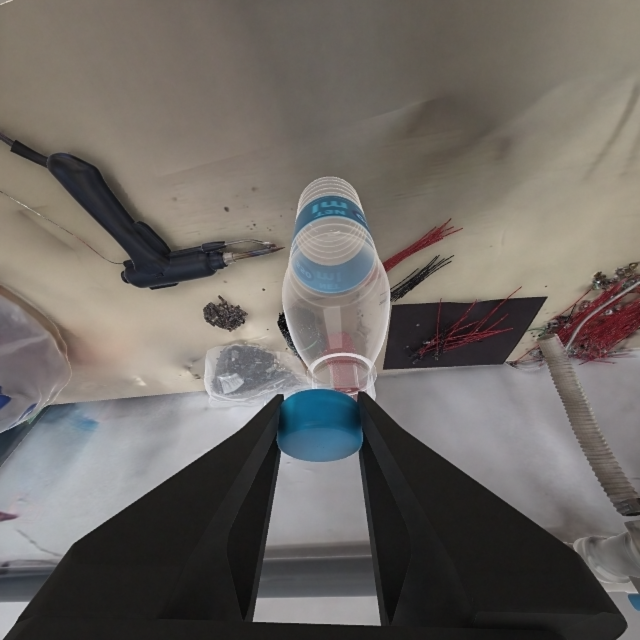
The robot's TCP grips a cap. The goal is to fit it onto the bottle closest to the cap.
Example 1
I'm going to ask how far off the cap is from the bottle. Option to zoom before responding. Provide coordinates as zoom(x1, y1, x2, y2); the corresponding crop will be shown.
zoom(220, 360, 410, 550)
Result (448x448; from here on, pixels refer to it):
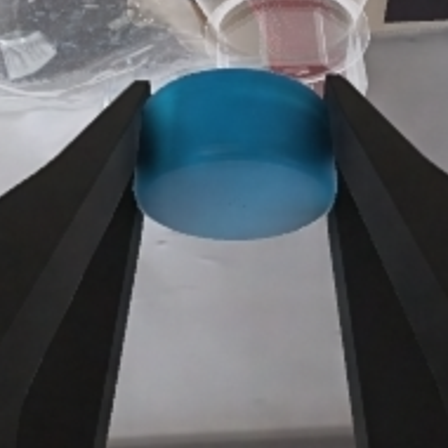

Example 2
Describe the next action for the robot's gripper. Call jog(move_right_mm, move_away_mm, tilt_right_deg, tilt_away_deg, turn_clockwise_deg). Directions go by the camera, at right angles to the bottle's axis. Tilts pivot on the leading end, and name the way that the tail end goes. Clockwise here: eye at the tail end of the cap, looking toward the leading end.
jog(9.8, -2.2, 0, 2, 0)

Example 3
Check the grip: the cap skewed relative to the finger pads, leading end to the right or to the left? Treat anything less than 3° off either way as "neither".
neither
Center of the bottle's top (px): (291,101)
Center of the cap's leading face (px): (235,120)
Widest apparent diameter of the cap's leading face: 188 px
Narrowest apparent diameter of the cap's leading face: 98 px
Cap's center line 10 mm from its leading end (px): (235,177)
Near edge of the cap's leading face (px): (230,66)
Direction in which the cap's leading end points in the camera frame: [0.00, -0.66, 0.75]
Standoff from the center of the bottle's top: 2.1 mm
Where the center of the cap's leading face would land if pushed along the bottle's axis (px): (235,109)
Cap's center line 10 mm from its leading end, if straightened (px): (235,178)
